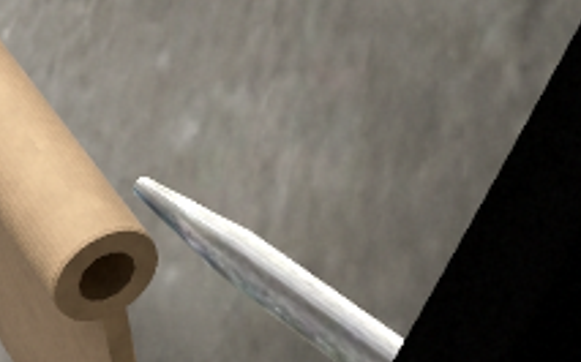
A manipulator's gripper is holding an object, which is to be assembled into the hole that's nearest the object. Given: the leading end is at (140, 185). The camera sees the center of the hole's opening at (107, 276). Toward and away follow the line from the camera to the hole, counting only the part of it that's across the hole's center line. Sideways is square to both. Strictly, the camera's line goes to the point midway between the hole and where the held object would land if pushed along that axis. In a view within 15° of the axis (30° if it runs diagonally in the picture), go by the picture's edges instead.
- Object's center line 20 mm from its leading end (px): (284, 289)
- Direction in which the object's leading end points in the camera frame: [-0.69, -0.44, 0.58]
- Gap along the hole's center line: 1.5 mm
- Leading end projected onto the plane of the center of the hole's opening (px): (133, 176)
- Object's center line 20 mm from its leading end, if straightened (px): (243, 316)
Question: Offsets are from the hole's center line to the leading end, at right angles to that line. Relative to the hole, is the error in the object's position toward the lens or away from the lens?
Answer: Toward the lens
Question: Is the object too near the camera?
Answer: Yes
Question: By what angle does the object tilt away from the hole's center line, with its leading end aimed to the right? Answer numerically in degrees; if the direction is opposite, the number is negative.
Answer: -13
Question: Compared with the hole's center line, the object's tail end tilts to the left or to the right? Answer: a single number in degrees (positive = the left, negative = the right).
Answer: -13
